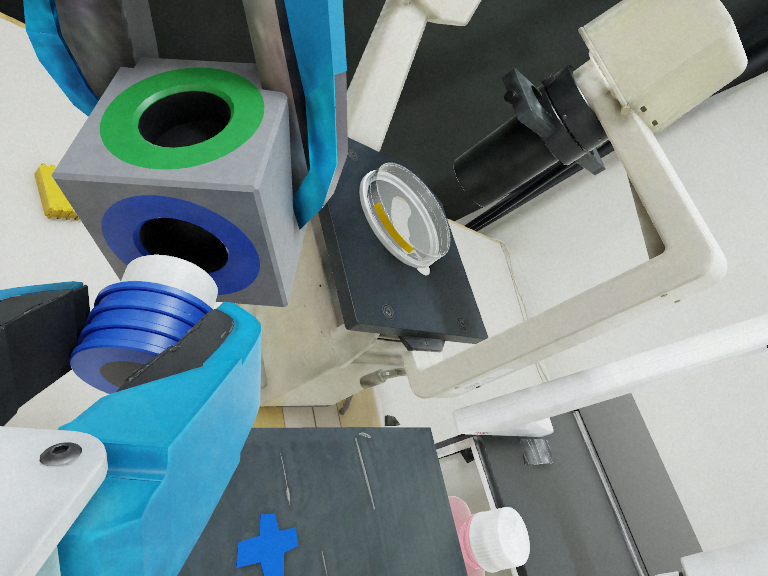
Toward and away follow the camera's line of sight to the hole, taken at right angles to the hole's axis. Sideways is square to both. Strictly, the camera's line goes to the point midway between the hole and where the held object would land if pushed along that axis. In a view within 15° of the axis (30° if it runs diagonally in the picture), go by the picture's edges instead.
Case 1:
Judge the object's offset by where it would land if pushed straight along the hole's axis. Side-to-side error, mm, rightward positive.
1 mm

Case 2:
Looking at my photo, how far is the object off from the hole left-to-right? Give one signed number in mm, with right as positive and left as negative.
+1 mm

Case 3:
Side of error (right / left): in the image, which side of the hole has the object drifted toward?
Right

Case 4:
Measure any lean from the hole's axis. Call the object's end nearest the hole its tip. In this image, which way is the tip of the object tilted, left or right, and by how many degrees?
Left, 2 degrees

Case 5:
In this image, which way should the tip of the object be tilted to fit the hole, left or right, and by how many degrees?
Right, 2 degrees

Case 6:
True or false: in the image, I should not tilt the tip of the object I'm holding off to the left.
True
